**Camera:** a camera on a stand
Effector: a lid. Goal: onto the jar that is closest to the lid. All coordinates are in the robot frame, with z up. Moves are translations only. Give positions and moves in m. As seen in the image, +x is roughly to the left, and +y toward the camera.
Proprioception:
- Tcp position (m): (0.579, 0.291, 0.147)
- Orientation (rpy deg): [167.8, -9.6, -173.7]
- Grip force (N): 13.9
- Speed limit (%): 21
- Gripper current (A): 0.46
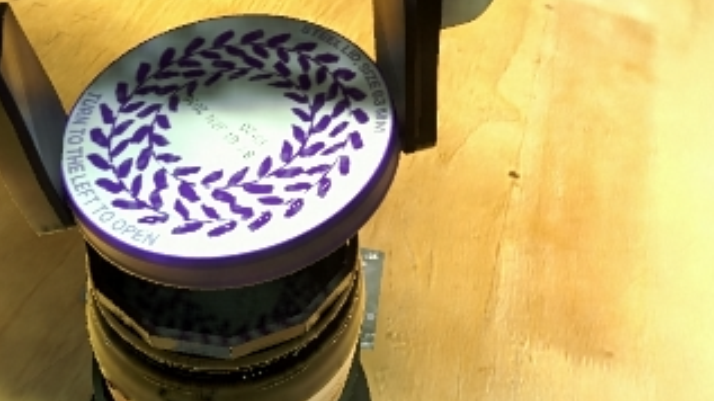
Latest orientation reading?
[167.8, -9.6, -173.7]
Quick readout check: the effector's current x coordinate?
0.579
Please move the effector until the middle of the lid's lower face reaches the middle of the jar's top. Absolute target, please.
(0.582, 0.295, 0.127)
